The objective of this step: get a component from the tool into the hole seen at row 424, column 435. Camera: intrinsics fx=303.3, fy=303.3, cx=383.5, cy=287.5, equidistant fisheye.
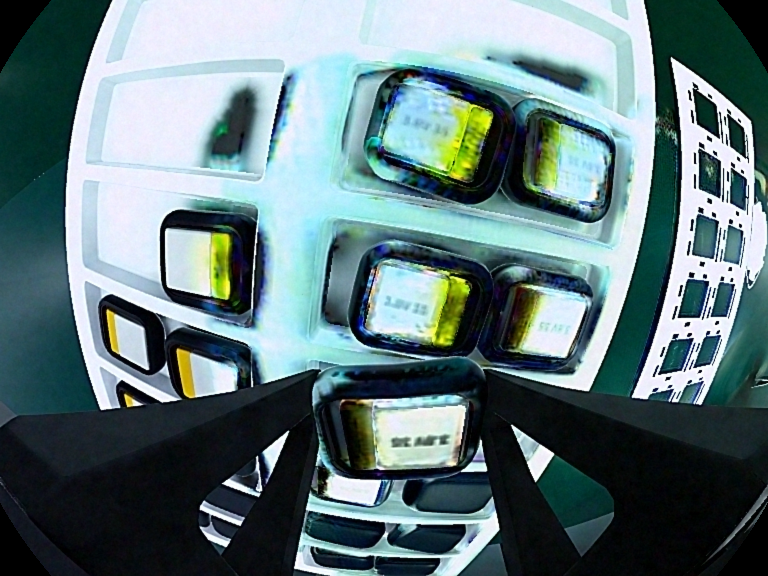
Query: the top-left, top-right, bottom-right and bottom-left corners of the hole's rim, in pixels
[301, 357], [568, 386], [529, 461], [301, 443]
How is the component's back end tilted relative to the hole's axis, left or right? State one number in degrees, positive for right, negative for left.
1
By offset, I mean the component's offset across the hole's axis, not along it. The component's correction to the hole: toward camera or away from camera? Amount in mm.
Away from camera, 32.7 mm.
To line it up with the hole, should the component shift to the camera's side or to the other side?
the other side
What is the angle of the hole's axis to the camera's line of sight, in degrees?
43°
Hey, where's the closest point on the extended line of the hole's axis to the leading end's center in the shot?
[442, 470]
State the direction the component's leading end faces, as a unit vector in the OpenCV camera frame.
[0.02, -0.28, 0.96]
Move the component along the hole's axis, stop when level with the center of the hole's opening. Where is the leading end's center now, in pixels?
[396, 365]
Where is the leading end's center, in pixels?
[397, 409]
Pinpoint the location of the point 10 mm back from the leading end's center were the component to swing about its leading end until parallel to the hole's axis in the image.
[397, 431]
